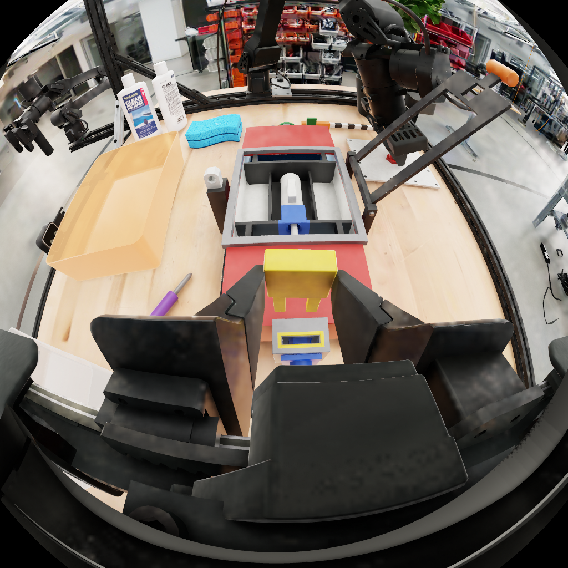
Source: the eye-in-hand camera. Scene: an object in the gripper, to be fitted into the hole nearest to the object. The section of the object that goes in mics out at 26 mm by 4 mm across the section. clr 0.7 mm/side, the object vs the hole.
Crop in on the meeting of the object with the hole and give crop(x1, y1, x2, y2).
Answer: crop(220, 240, 370, 390)
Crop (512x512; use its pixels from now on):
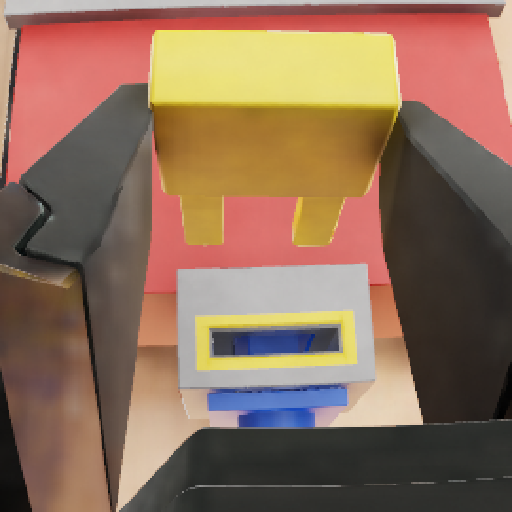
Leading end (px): (257, 241)
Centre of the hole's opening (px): (276, 340)
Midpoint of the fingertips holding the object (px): (267, 128)
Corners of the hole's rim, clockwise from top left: (209, 327), (341, 322), (343, 352), (210, 357)
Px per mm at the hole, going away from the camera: 4.5
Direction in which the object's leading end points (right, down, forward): [0.01, 0.44, 0.90]
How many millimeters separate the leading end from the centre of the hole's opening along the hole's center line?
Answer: Unclear when looking along the axis: probably 17 to 36 mm. A look from the side would settle it.
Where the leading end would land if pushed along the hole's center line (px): (253, 289)
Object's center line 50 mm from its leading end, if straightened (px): (267, 108)
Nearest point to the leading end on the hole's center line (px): (284, 301)
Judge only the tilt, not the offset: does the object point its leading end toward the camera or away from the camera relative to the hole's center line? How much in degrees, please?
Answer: 0 deg
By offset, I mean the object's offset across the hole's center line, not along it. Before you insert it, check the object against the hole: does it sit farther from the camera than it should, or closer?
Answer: Farther
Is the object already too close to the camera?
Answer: No
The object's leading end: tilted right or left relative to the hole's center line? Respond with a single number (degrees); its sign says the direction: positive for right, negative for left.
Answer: 0
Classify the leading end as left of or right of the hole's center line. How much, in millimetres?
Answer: Left, 6.5 mm
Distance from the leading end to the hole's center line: 12.5 mm
